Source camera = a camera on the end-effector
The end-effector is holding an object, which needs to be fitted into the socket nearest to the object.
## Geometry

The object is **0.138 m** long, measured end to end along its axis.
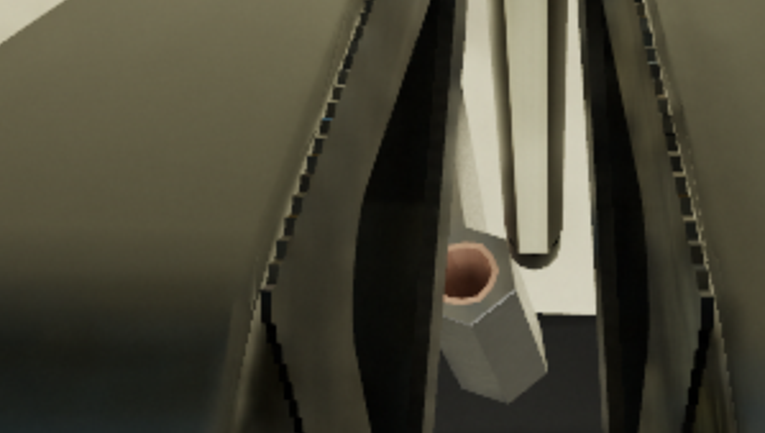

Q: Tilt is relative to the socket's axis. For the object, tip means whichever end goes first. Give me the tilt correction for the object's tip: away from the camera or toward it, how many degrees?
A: Toward the camera, 8°
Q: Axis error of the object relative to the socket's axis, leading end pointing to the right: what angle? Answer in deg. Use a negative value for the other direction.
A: -5
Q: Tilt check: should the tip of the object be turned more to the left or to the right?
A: right
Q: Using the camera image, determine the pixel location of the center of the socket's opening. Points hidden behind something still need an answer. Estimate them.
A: (463, 273)
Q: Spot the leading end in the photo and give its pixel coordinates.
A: (534, 247)
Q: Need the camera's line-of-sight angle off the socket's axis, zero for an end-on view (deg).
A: 28
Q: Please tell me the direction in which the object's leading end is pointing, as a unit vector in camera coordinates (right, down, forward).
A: [0.08, 0.40, 0.91]
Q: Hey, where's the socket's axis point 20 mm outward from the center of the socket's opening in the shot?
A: (434, 208)
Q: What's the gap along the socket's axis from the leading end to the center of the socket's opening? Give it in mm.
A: 2.1 mm
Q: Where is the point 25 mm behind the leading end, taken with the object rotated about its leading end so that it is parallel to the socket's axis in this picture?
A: (505, 160)
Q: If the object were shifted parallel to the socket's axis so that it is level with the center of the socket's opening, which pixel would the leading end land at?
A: (536, 254)
